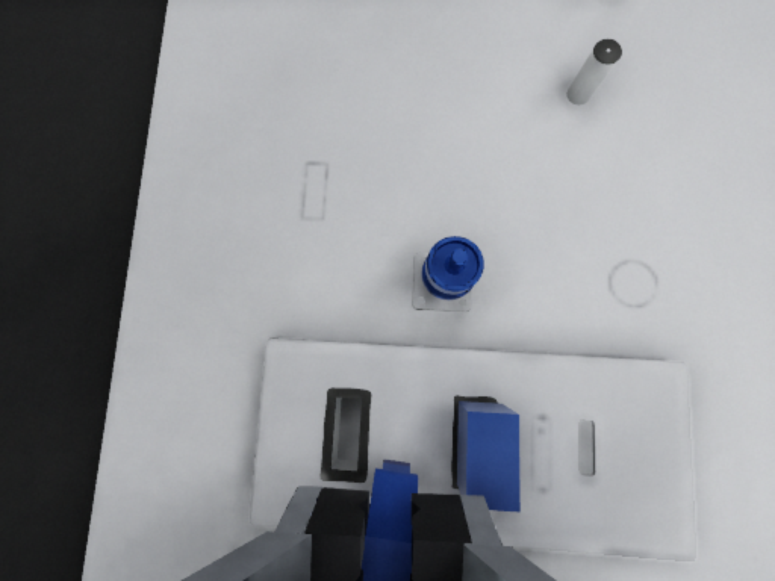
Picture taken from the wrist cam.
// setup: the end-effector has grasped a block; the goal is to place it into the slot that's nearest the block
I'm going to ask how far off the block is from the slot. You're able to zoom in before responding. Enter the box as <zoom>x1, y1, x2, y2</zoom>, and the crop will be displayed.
<zoom>270, 291, 560, 581</zoom>
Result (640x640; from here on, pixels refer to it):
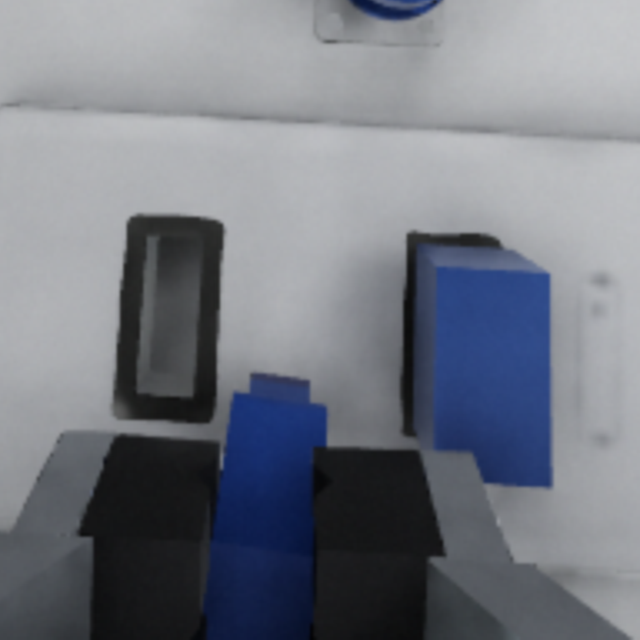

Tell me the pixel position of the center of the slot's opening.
(169, 316)

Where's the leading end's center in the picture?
(269, 458)

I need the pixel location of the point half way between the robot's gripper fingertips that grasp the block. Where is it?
(265, 505)

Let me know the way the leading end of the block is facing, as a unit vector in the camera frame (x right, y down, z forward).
[0.05, 0.05, 1.00]

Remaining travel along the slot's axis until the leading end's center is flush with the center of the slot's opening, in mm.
Can't tell exactly when looking along the axis: about 2 to 15 mm. A look from the side would help.

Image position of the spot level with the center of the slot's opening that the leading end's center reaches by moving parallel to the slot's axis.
(272, 433)

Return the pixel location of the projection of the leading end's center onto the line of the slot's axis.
(158, 331)

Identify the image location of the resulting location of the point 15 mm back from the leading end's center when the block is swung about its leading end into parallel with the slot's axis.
(263, 517)

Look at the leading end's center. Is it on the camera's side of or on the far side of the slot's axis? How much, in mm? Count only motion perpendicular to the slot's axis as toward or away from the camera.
8.5 mm to the far side

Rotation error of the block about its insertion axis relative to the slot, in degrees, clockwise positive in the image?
+5

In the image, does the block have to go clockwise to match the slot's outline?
No.

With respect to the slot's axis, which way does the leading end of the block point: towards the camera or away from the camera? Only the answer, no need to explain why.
Towards

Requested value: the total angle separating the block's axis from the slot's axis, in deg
5

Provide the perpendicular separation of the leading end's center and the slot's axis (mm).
18.6
